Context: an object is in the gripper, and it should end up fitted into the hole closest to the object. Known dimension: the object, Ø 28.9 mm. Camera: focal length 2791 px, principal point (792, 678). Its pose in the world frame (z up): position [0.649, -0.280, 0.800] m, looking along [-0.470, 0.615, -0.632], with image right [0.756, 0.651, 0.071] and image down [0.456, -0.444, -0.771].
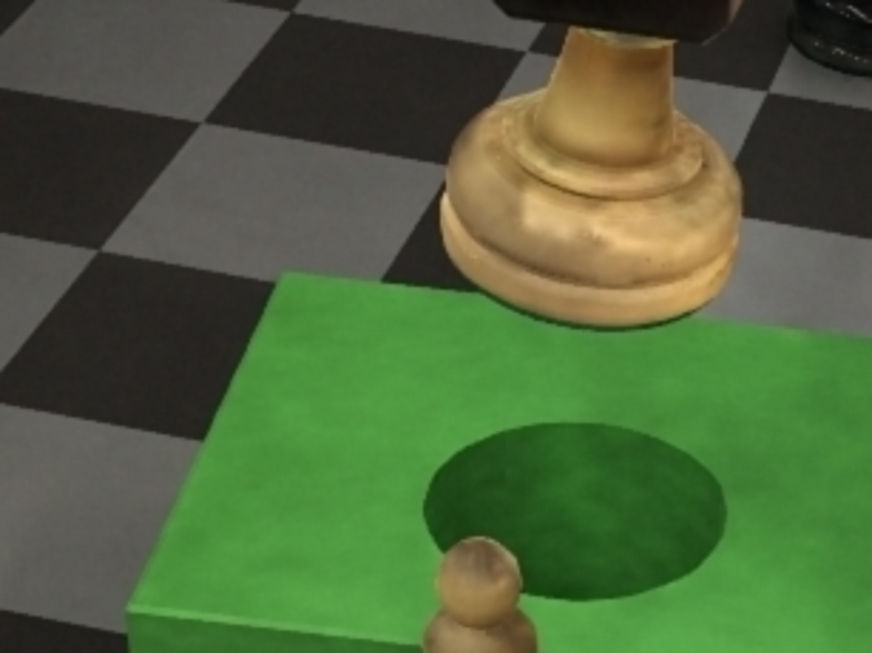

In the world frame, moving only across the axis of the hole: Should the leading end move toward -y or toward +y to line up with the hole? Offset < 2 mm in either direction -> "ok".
ok

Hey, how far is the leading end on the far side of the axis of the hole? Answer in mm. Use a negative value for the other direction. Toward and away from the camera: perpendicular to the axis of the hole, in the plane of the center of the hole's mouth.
0.5

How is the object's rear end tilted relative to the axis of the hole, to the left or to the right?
right

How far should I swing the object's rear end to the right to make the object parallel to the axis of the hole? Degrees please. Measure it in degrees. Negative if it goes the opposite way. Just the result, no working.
-6.2

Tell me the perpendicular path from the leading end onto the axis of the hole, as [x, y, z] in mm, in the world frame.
[0.3, -0.5, 0.0]

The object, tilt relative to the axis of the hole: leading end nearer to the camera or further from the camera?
further

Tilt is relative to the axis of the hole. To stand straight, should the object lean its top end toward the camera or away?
away

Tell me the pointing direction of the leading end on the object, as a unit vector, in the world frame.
[-0.10, -0.05, -0.99]
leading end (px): (585, 250)
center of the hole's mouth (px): (576, 507)
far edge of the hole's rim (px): (579, 421)
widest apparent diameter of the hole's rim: 303 px
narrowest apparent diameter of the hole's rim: 178 px
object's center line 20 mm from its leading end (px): (613, 70)
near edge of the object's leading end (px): (582, 334)
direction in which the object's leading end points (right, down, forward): [-0.18, 0.74, 0.64]

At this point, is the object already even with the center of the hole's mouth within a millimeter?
no
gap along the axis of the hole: 30.7 mm
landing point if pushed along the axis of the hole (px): (577, 505)
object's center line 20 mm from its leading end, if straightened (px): (590, 64)
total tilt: 6.4°
